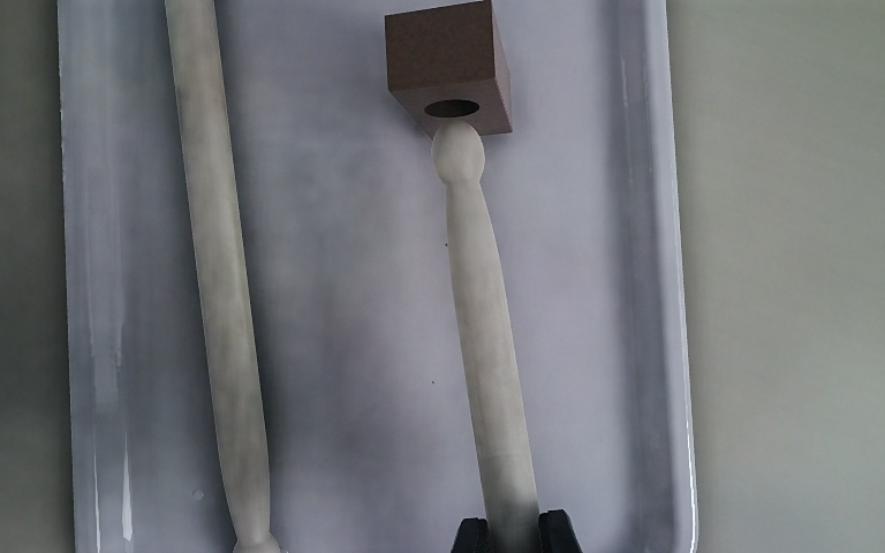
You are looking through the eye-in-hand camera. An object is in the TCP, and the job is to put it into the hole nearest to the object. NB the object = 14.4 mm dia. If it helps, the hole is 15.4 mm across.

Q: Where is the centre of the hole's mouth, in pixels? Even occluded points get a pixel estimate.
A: (451, 109)

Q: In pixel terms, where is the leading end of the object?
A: (452, 120)

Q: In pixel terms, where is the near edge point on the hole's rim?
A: (451, 99)

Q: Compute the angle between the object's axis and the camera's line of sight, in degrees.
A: 72°

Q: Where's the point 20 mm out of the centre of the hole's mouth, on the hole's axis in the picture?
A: (455, 180)

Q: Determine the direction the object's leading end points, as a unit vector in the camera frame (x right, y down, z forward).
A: [-0.15, -0.99, 0.05]

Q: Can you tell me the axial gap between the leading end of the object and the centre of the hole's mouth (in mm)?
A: 4.0 mm

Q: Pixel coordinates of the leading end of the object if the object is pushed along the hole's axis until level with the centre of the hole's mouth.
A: (451, 106)

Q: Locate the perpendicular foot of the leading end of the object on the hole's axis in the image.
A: (452, 123)

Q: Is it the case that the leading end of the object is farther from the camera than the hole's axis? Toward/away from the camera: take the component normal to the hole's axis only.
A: No

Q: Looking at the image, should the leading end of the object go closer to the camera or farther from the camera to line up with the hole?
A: Farther
